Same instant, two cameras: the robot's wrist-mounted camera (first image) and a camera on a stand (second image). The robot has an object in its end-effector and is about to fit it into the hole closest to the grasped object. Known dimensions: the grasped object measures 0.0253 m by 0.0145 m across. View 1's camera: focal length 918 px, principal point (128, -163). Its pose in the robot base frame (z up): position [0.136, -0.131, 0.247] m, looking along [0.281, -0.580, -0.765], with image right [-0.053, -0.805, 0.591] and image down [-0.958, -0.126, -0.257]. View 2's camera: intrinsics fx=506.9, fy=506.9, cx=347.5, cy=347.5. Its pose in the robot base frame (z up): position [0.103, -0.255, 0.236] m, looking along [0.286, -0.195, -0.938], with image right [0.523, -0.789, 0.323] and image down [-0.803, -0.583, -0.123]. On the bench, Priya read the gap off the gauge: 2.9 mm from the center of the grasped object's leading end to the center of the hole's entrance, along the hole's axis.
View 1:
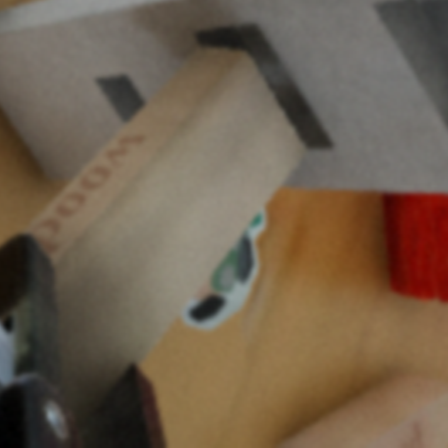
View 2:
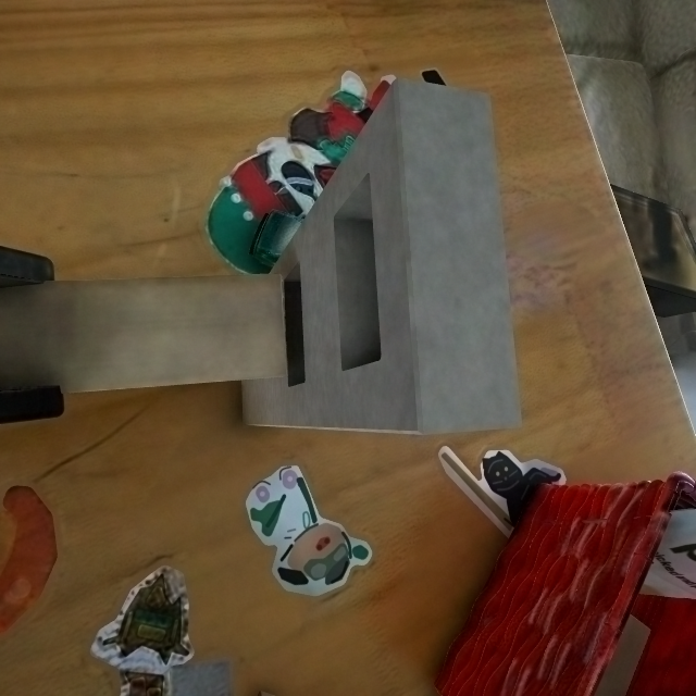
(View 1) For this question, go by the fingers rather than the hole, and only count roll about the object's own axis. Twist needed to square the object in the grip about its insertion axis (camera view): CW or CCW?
CCW
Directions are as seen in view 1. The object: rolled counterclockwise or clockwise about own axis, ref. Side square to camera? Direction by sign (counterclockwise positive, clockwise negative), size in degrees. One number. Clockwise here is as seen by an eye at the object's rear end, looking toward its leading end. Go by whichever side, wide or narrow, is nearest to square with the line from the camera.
-34.0
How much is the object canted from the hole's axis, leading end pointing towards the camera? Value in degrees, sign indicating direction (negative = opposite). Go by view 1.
+7.2
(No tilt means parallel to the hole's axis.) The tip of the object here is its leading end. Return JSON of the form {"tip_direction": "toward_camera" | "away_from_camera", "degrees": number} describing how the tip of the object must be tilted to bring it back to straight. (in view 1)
{"tip_direction": "away_from_camera", "degrees": 7.2}
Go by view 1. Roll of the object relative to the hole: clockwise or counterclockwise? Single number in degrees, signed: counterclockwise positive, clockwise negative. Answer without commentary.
-5.9
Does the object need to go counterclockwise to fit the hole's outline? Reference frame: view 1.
Yes
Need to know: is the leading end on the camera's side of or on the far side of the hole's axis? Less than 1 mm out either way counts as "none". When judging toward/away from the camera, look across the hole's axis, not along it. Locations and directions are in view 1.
none
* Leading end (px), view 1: (253, 97)
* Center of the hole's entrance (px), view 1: (261, 88)
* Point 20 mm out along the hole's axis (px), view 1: (205, 157)
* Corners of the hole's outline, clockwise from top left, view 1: (192, 32), (256, 21), (335, 148), (266, 148)
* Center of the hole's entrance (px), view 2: (293, 327)
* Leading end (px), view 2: (282, 326)
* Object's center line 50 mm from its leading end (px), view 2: (70, 338)
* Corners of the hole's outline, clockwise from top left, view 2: (299, 259), (305, 382), (288, 387), (283, 280)
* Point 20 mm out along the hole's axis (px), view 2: (214, 326)
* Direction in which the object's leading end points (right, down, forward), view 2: [0.97, -0.06, 0.21]
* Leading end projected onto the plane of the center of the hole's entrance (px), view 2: (293, 326)
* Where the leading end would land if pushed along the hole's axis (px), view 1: (261, 88)
